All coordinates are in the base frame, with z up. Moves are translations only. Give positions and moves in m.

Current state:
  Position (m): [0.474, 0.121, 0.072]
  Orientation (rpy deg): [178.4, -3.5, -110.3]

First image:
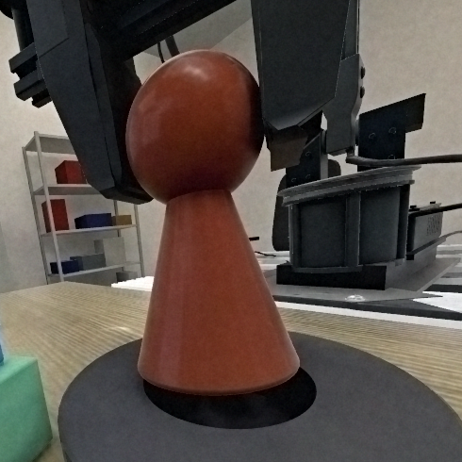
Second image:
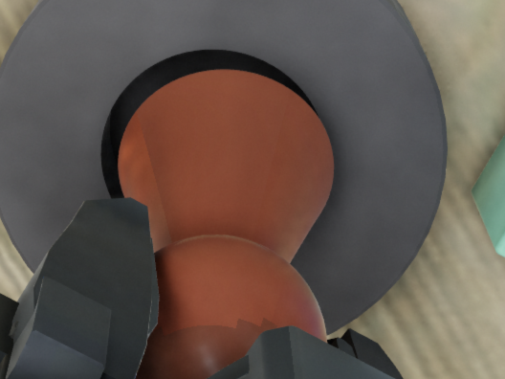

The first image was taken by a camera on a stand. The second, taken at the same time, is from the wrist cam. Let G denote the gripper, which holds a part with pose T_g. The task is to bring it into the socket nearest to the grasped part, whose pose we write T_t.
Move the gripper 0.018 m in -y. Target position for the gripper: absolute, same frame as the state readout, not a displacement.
[0.474, 0.103, 0.072]

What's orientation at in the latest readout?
[178.4, -3.5, -110.3]
